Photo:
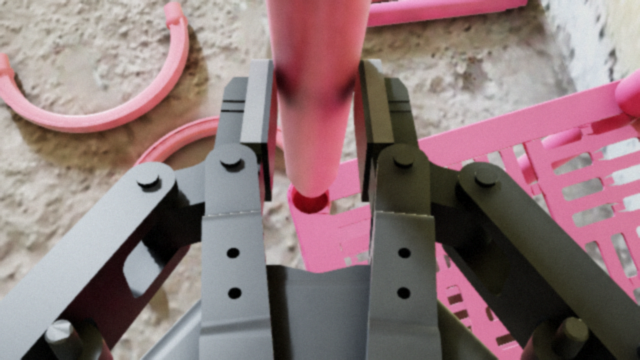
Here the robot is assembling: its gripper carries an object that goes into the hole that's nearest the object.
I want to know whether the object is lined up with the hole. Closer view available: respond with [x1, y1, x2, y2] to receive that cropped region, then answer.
[270, 150, 370, 250]
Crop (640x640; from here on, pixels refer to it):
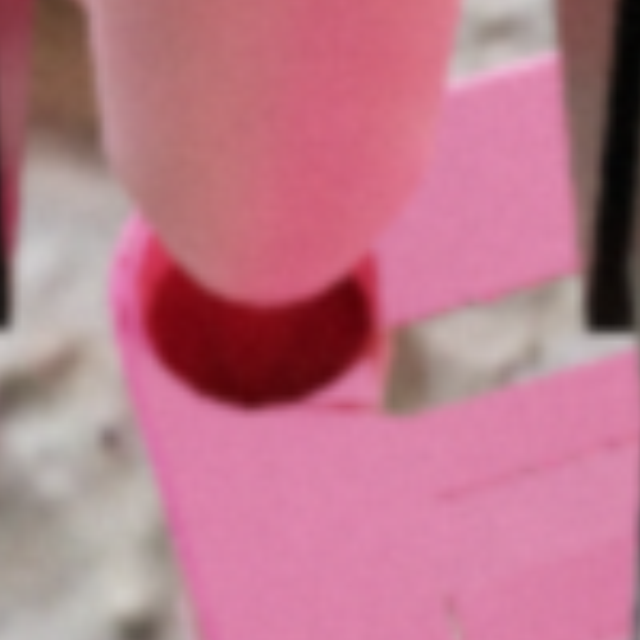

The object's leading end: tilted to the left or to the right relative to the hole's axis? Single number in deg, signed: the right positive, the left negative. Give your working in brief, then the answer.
Leading end at (266, 195)
50 mm back along its center line: (273, 7)
If it were straight, that would be at (263, 34)
The difference has a component of 9.6 px to the right
At about 14.91 px/mm, that's 9.6 / 14.91 = 0.6 mm
Its tail end leans asin(0.6 / 50) = 1° that way, so its leading end points to the left
Final answer: -1

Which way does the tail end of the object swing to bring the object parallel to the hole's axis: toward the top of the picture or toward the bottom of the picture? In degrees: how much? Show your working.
Leading end at (266, 195)
50 mm back along its center line: (273, 7)
If it were straight, that would be at (263, 34)
The difference has a component of 27.2 px toward the top of the picture
At about 14.41 px/mm, that's 27.2 / 14.41 = 1.9 mm
Its tail end leans asin(1.9 / 50) = 2° that way, so its leading end points toward the bottom of the picture
Final answer: 2° down
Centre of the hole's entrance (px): (257, 290)
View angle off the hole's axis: 11°

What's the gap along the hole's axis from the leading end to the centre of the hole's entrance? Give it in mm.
Can't tell exactly when looking along the axis: about 19 to 53 mm. A look from the side would help.
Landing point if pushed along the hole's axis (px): (268, 272)
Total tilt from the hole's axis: 2°
